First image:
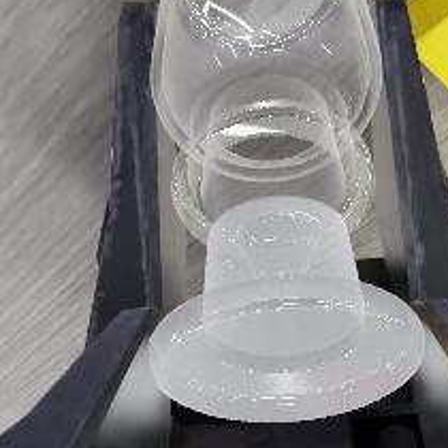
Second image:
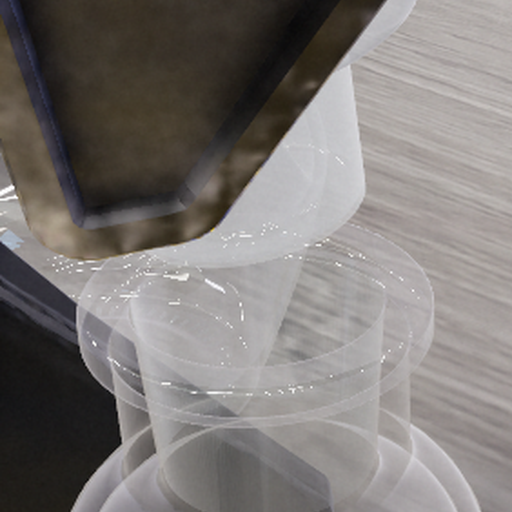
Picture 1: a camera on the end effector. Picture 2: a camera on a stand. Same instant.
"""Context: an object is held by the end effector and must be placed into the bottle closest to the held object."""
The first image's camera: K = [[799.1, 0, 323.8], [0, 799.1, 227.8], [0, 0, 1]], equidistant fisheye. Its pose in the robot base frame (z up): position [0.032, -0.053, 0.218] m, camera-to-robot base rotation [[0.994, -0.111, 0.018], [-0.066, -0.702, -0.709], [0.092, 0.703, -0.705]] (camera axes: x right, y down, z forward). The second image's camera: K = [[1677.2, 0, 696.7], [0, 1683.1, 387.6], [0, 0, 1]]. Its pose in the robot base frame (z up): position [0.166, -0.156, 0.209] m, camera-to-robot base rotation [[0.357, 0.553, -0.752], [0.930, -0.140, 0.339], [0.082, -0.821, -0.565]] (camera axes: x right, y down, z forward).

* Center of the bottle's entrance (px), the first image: (273, 195)
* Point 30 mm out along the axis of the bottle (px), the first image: (284, 344)
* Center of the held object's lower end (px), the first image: (277, 238)
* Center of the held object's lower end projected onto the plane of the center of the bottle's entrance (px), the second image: (256, 295)
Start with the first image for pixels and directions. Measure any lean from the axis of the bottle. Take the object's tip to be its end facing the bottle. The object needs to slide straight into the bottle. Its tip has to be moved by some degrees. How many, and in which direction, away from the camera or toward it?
9 degrees, away from the camera.
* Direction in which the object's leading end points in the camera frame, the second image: [0.07, 0.79, 0.61]
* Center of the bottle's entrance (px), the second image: (257, 294)
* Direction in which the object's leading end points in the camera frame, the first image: [-0.09, -0.81, 0.58]
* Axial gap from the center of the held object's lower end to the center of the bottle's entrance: 9.8 mm
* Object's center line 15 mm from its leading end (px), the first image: (284, 324)
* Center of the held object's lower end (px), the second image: (249, 203)
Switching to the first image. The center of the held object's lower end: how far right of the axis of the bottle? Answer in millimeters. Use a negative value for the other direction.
+0.2
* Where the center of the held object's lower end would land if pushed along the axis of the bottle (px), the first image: (274, 195)
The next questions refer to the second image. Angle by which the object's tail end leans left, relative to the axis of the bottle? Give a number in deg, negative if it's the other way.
+9
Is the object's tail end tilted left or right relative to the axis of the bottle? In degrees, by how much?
9° left
